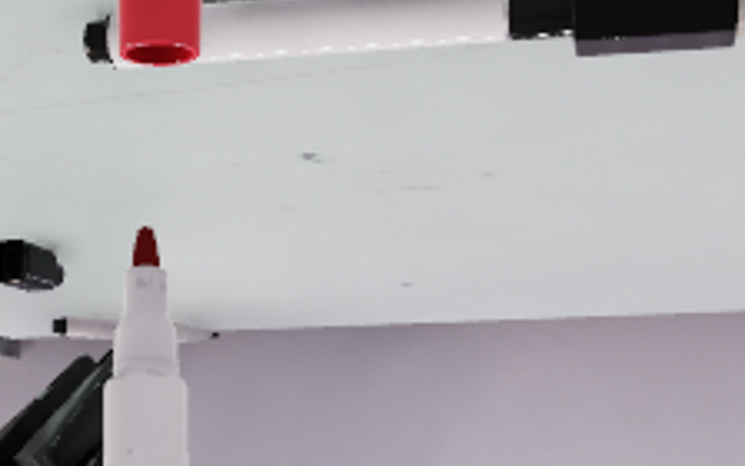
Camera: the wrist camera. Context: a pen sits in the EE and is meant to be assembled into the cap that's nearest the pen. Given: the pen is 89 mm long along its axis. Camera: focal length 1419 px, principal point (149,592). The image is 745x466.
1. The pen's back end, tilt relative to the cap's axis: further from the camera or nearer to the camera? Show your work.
If it were straight, the pen would be seen about 80° from end-on
It's seen about 67° from end-on
Its back end leans 80 - 67 = 13° nearer to the camera, so its leading end points further from the camera
=> Nearer
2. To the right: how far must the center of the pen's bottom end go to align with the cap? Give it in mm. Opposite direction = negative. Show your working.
Leading end at (145,228), cap at (159,54)
Gap along the axis ≈ 19.1 mm
Pushed straight in, it lands at (146,54)
Its miss has a component of 13.5 px to the left
Scale that way ≈ 8.96 px/mm
Offset = 13.5 / 8.96 = 1.5 mm
=> 1.5
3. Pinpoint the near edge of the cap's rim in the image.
(159,44)
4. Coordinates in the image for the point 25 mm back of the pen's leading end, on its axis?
(146,445)
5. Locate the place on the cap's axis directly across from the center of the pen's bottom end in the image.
(159,228)
